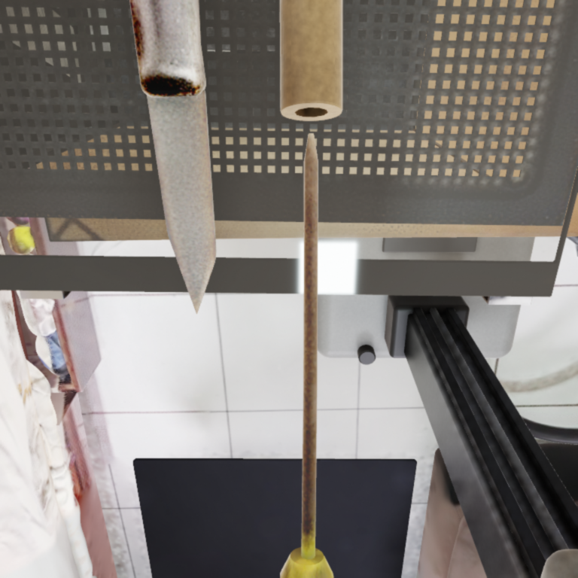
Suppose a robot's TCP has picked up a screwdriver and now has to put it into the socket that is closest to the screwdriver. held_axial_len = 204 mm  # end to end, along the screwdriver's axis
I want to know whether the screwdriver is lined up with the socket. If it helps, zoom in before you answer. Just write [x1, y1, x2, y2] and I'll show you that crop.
[250, 30, 430, 210]
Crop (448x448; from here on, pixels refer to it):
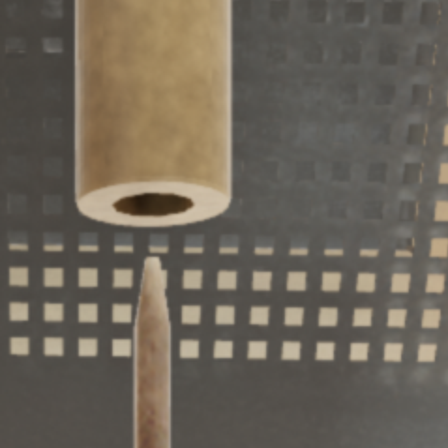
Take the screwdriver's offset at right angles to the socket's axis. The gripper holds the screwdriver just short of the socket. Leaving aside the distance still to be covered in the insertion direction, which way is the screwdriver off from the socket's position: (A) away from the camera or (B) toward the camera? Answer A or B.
B
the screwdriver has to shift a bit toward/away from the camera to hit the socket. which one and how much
away, 8.2 mm
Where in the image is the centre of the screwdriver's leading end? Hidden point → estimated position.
(152, 258)
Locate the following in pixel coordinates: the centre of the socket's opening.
(153, 205)
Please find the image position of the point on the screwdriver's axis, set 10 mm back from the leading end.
(151, 344)
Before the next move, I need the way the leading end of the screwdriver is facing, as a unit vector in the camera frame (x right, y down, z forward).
[0.01, -1.00, -0.04]
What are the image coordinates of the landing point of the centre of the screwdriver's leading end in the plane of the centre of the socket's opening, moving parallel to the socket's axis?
(152, 184)
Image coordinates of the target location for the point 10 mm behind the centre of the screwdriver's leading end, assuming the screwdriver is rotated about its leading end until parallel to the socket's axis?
(152, 344)
